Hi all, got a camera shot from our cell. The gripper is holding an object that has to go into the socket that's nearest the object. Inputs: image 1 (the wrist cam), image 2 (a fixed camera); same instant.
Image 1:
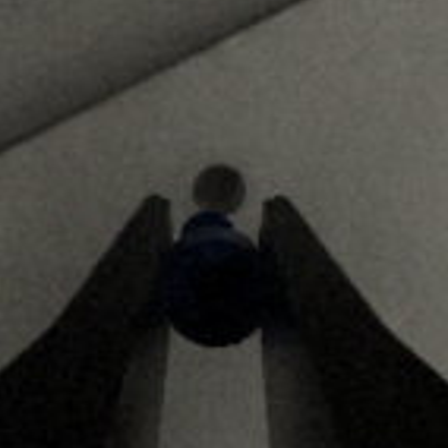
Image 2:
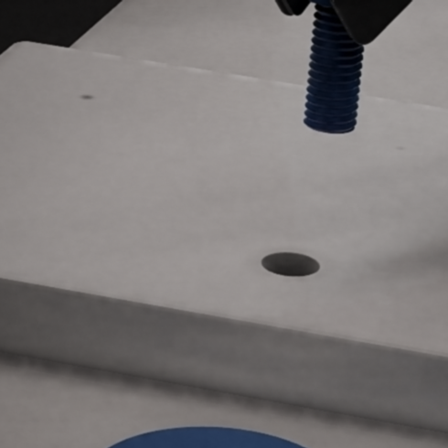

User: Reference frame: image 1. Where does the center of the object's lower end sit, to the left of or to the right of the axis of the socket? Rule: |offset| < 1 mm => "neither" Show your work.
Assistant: Leading end at (208, 237), socket at (219, 191)
Gap along the axis ≈ 23.1 mm
Pushed straight in, it lands at (203, 209)
Its miss has a component of 15.9 px left
Scale that way ≈ 5.82 px/mm
Offset = 15.9 / 5.82 = 2.7 mm
Answer: left
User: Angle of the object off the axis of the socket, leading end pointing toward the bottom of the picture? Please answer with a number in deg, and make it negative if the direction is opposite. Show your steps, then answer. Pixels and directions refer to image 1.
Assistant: Leading end at (208, 237)
20 mm back along its center line: (212, 272)
If it were straight, that would be at (213, 271)
The difference has a component of 1.3 px toward the bottom of the picture
At about 7.94 px/mm, that's 1.3 / 7.94 = 0.2 mm
Its rear end leans asin(0.2 / 20) = 1° that way, so its leading end points toward the top of the picture
Answer: -1
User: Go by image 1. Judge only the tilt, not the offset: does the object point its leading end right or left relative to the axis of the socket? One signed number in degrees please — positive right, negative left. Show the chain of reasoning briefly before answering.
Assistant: Leading end at (208, 237)
20 mm back along its center line: (212, 272)
If it were straight, that would be at (213, 271)
The difference has a component of 1.2 px left
At about 8.12 px/mm, that's 1.2 / 8.12 = 0.1 mm
Its rear end leans asin(0.1 / 20) = 0° that way
Answer: 0
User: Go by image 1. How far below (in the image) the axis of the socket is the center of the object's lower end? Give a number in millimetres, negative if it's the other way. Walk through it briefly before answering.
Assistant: Leading end at (208, 237), socket at (219, 191)
Gap along the axis ≈ 23.1 mm
Pushed straight in, it lands at (203, 209)
Its miss has a component of 18.5 px toward the bottom of the picture
Scale that way ≈ 5.75 px/mm
Offset = 18.5 / 5.75 = 3.2 mm
Answer: +3.2
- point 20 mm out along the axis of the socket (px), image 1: (225, 211)
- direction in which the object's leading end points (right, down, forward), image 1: [-0.02, -0.13, 0.99]
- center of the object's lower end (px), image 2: (329, 125)
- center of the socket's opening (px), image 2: (290, 263)
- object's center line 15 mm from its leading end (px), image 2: (339, 32)
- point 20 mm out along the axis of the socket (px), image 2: (300, 144)
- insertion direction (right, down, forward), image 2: [-0.09, 0.91, 0.41]
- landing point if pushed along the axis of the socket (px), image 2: (317, 263)
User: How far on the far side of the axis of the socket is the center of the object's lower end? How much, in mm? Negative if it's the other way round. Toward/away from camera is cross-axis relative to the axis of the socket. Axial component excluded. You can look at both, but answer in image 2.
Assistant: +0.8
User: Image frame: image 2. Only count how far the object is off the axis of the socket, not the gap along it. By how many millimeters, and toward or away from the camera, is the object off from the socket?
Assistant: 0.8 mm away from the camera.
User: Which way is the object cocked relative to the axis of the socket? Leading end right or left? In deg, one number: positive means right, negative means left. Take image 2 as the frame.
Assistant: -1
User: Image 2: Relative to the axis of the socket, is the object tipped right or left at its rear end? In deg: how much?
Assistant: right, 1 degree
